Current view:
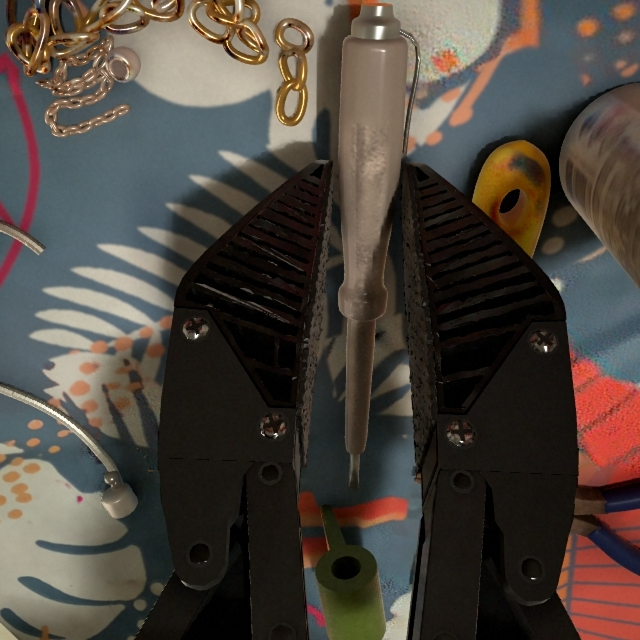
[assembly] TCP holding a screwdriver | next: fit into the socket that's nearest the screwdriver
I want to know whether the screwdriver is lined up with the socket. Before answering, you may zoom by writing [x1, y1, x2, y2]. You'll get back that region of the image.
[230, 370, 500, 640]
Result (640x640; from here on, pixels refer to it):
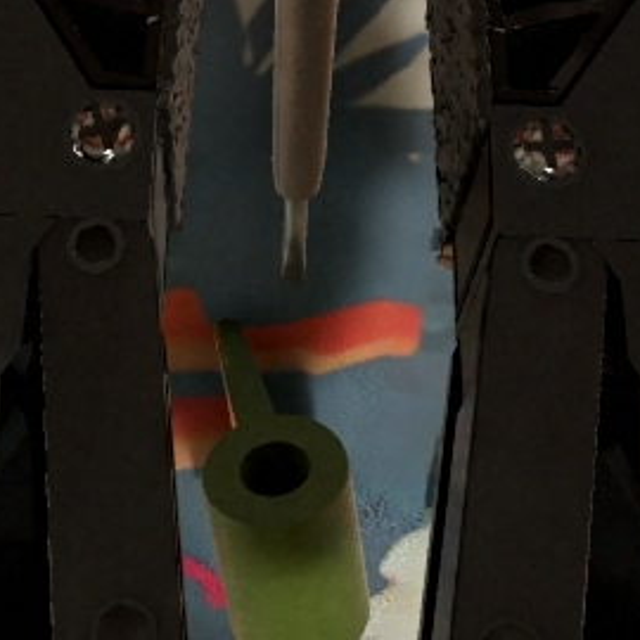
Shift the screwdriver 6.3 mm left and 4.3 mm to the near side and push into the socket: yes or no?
No. Swing the screwdriver's tail end 9.0° left and 3.1° to the far side, pivoting on its leading end. Then make that move, and guide it straight in.
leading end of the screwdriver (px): [292, 279]
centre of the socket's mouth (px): [274, 468]
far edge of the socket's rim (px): [270, 442]
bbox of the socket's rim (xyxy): [239, 441, 310, 496]
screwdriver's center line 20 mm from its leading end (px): [298, 154]
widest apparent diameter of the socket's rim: 72 px
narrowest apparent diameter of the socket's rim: 54 px
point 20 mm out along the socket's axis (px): [254, 352]
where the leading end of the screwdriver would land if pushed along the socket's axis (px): [317, 436]
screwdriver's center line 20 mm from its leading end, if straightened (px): [271, 151]
